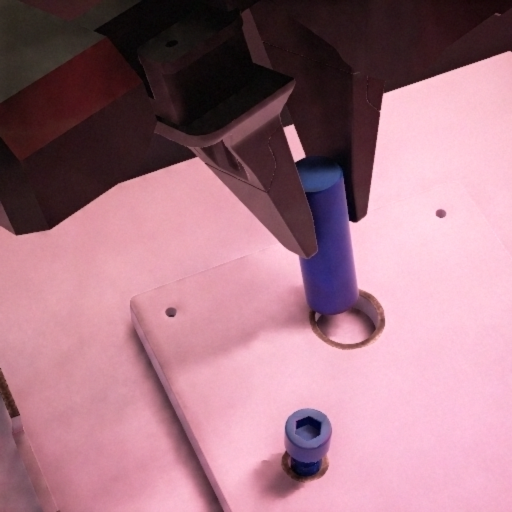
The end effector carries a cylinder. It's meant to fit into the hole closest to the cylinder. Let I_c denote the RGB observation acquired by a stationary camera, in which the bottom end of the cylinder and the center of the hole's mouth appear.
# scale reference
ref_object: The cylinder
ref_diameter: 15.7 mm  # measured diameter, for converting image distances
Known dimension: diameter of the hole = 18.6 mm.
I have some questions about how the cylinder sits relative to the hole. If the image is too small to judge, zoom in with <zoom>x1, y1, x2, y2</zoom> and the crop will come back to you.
<zoom>210, 140, 440, 370</zoom>
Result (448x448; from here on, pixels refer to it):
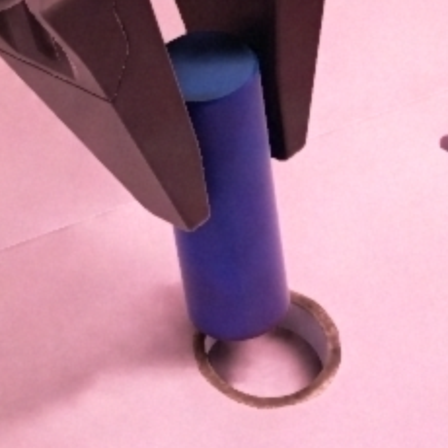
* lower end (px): (238, 305)
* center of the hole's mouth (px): (266, 345)
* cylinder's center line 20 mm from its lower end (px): (224, 212)
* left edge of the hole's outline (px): (205, 339)
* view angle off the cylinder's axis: 43 degrees
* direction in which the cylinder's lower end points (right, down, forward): [0.14, 0.70, 0.70]
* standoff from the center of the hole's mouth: 3.3 mm
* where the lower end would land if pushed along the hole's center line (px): (237, 317)
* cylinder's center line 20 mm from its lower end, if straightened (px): (246, 228)
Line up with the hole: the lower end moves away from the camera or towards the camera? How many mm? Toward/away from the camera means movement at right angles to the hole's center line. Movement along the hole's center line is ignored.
4.6 mm towards
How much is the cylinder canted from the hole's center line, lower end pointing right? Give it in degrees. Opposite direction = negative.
10
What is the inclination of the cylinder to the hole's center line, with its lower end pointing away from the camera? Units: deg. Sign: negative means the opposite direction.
-8
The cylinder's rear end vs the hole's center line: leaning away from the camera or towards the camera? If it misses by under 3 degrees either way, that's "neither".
away
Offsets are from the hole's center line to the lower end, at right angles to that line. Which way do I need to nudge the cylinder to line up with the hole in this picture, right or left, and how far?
Right, 4.9 mm
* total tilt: 13 degrees
